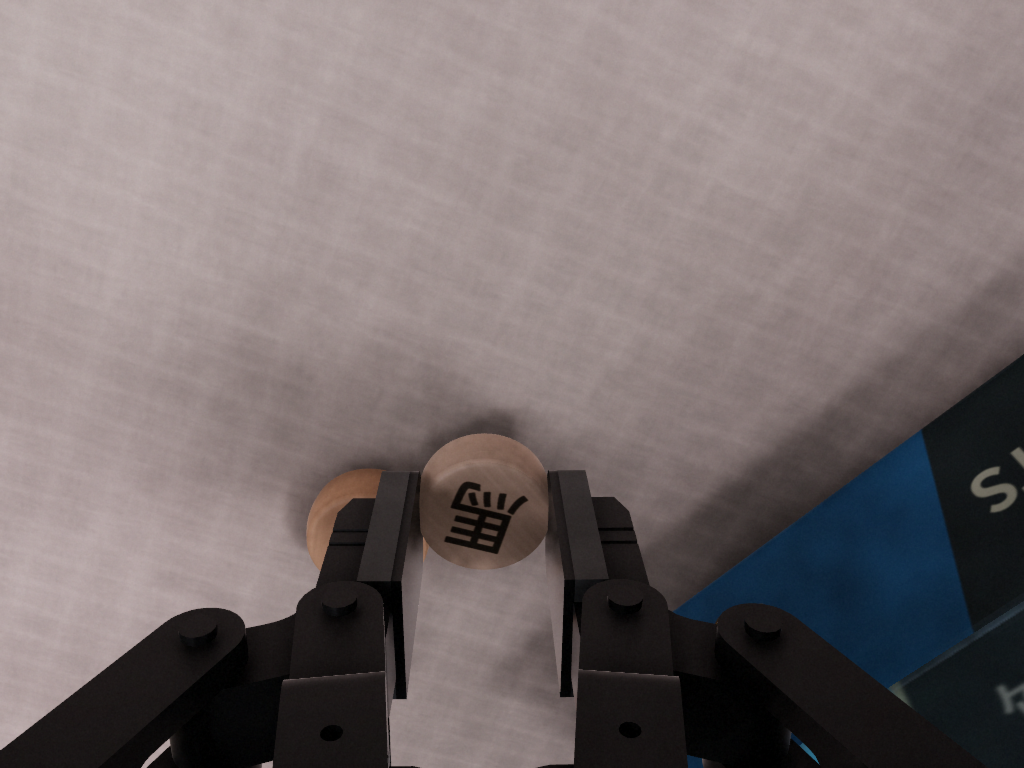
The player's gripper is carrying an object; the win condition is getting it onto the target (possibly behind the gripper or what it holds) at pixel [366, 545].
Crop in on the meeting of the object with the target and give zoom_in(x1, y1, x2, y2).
zoom_in(200, 220, 730, 750)
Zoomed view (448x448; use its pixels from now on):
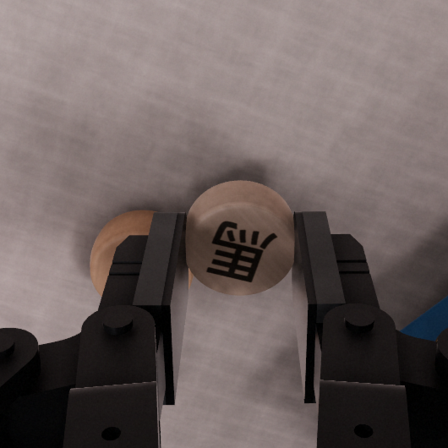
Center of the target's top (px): (141, 275)
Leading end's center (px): (240, 225)
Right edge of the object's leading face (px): (294, 229)
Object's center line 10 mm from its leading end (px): (240, 250)
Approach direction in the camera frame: [-0.03, -0.47, 0.88]
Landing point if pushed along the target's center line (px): (240, 218)
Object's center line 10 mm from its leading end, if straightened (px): (240, 251)
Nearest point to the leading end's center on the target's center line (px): (139, 283)
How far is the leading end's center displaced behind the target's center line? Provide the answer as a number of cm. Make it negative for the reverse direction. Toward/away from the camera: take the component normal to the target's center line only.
-1.8
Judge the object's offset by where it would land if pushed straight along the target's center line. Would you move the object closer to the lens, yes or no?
No
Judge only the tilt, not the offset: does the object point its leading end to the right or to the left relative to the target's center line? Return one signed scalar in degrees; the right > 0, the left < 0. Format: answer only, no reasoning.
0
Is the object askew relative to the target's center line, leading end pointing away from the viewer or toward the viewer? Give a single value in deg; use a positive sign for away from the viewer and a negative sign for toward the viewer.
1
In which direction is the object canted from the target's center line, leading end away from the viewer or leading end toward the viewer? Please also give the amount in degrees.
Away, 1°
